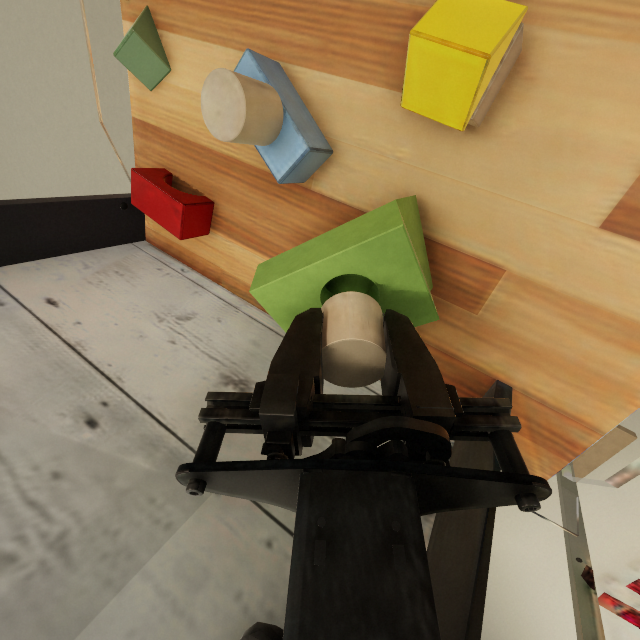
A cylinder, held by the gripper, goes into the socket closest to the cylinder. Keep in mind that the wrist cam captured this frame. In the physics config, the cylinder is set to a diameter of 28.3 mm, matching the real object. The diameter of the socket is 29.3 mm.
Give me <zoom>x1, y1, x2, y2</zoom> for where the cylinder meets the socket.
<zoom>270, 230, 420, 380</zoom>
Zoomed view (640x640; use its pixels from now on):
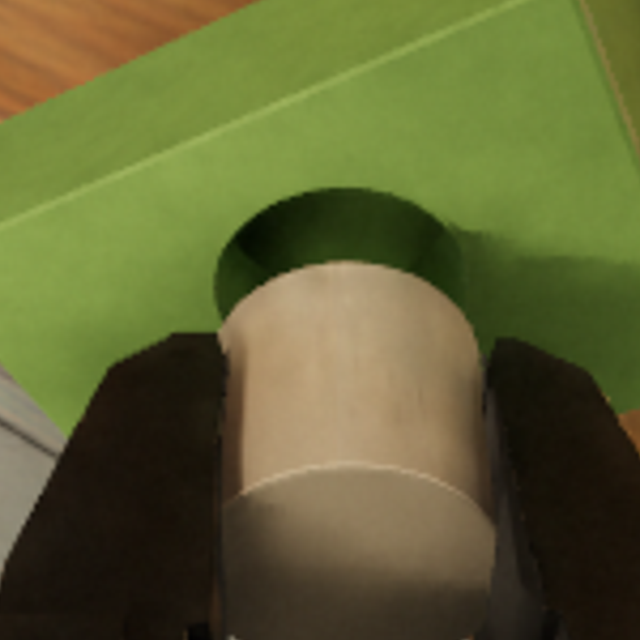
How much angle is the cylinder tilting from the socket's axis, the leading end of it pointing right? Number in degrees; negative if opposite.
0
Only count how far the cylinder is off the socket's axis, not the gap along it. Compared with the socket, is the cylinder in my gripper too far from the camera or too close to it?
It's too close to the camera.
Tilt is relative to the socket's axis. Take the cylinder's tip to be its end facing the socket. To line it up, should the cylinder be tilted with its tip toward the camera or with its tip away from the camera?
Tilt it 4° with its tip toward the camera.
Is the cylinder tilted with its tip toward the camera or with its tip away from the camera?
It's tilted 4° with its tip away from the camera.
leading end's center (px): (344, 367)
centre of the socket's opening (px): (339, 290)
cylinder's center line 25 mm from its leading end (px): (348, 543)
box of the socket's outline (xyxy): [213, 187, 466, 380]
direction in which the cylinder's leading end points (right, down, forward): [0.06, -0.66, 0.75]
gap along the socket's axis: 15.2 mm
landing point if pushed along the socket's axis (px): (340, 275)
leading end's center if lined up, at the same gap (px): (343, 382)
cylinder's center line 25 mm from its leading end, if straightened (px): (351, 554)
